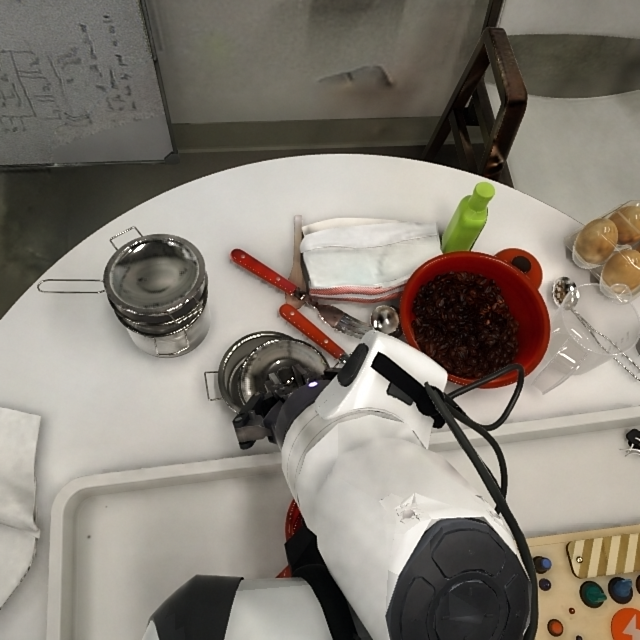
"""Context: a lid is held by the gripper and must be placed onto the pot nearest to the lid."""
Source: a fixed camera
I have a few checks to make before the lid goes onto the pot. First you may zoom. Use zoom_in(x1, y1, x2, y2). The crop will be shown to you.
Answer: zoom_in(160, 280, 390, 510)
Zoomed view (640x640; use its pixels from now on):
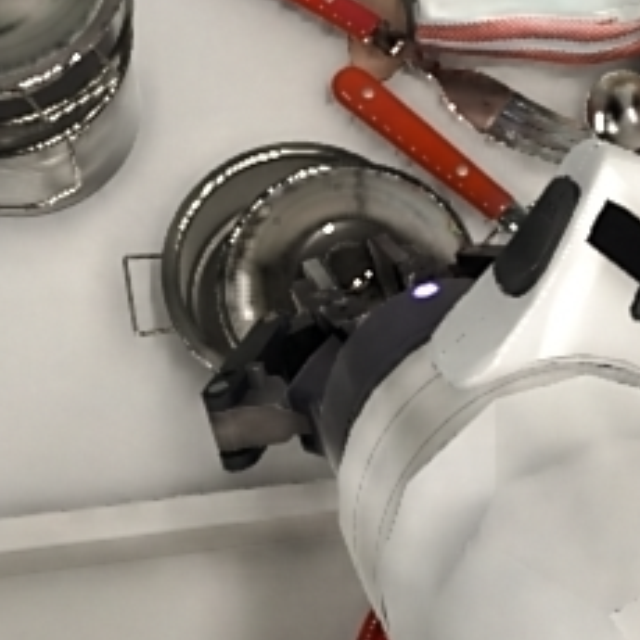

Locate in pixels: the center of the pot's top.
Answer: (297, 263)

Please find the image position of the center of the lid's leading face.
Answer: (349, 282)

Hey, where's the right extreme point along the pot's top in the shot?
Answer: (434, 263)

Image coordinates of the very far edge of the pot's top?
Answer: (299, 139)

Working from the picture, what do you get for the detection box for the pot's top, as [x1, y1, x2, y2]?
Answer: [161, 141, 433, 394]

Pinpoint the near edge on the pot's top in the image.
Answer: (296, 397)

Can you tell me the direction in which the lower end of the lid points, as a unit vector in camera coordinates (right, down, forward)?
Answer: [-0.05, 0.44, 0.90]

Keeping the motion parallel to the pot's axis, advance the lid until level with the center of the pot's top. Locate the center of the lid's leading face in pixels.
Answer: (349, 291)

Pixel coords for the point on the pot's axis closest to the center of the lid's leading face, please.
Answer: (297, 255)

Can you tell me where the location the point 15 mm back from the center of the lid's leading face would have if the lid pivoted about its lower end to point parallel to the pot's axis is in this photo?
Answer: (350, 268)

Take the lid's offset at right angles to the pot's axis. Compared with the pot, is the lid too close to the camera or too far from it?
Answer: Too close

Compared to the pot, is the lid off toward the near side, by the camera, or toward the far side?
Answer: Toward the near side, 10.6 mm.

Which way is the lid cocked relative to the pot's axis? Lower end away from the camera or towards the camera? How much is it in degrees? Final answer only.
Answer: Towards, 0.6°
